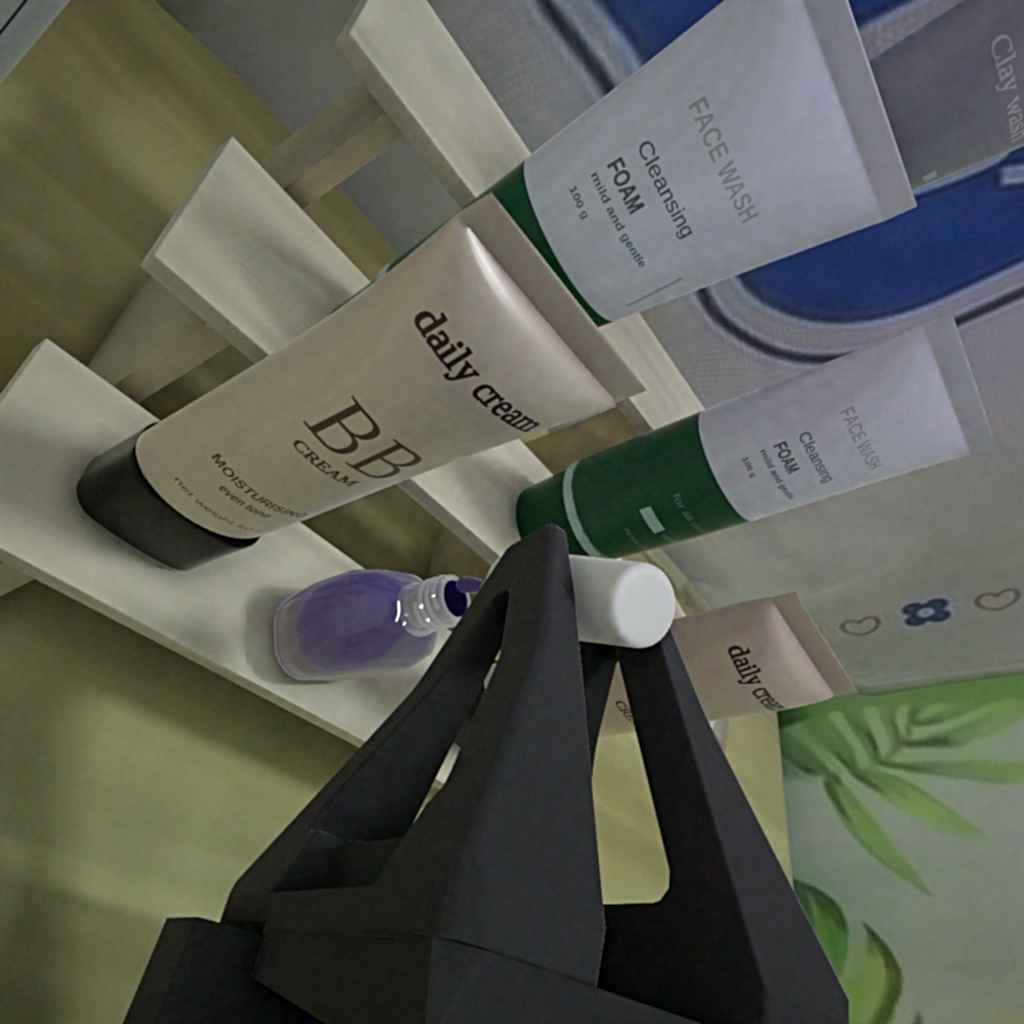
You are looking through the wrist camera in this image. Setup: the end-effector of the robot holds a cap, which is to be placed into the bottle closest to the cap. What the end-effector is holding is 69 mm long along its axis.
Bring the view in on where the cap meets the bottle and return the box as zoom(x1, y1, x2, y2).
zoom(430, 540, 530, 640)
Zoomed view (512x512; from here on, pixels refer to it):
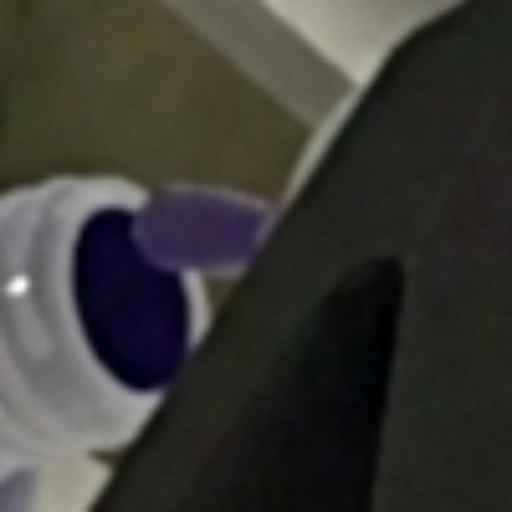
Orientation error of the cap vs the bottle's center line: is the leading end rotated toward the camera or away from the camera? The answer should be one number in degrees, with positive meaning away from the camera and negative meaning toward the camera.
29
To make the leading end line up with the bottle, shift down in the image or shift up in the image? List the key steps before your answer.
Leading end at [160, 225], bottle at [133, 298]
Gap along the axis ≈ 2.7 mm
Pushed straight in, it lands at [116, 239]
Its miss has a component of 61.9 px up in the image
Scale that way ≈ 21.16 px/mm
Offset = 61.9 / 21.16 = 2.9 mm
=> down
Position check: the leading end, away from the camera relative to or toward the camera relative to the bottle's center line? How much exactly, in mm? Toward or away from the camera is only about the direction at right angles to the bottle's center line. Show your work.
Leading end at [160, 225], bottle at [133, 298]
Gap along the axis ≈ 2.7 mm
Pushed straight in, it lands at [116, 239]
Its miss has a component of 0.4 px toward the camera
Scale that way ≈ 12.72 px/mm
Offset = 0.4 / 12.72 = 0.0 mm
=> 0.0 mm
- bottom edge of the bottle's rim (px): [160, 390]
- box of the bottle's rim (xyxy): [71, 206, 193, 392]
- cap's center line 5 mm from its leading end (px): [208, 231]
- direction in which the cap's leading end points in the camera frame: [-0.50, 0.03, 0.87]
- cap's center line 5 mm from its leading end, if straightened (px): [244, 200]
